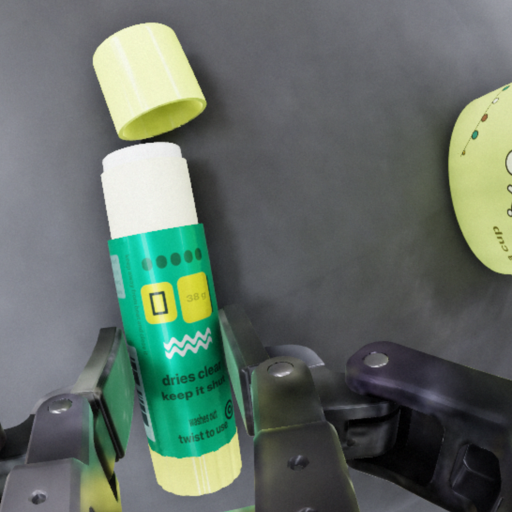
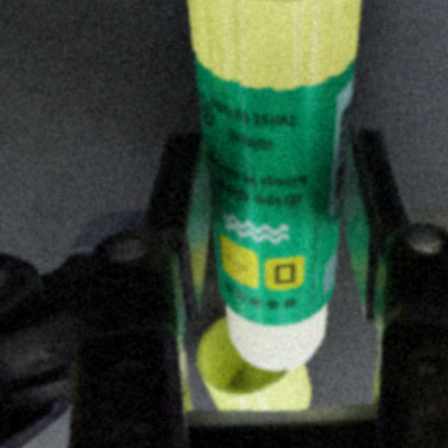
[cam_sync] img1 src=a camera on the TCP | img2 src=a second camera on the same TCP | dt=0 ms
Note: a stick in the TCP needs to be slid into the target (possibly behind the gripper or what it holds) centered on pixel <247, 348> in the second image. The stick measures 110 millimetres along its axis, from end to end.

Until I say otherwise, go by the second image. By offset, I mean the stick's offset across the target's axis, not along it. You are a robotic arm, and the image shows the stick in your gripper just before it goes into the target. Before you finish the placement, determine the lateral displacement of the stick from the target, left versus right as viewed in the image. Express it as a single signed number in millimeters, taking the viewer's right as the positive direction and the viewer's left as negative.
+9.4 mm
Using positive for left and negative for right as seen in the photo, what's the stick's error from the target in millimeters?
-9.4 mm
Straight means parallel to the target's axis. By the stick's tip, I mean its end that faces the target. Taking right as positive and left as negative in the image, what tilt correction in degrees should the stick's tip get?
10°
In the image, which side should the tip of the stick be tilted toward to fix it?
Right
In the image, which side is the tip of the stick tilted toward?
Left
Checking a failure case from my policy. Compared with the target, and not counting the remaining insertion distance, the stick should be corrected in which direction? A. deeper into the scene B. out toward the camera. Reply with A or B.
A
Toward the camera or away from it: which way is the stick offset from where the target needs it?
Toward
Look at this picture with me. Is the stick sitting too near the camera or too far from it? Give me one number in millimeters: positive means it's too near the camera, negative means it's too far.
+5.1 mm
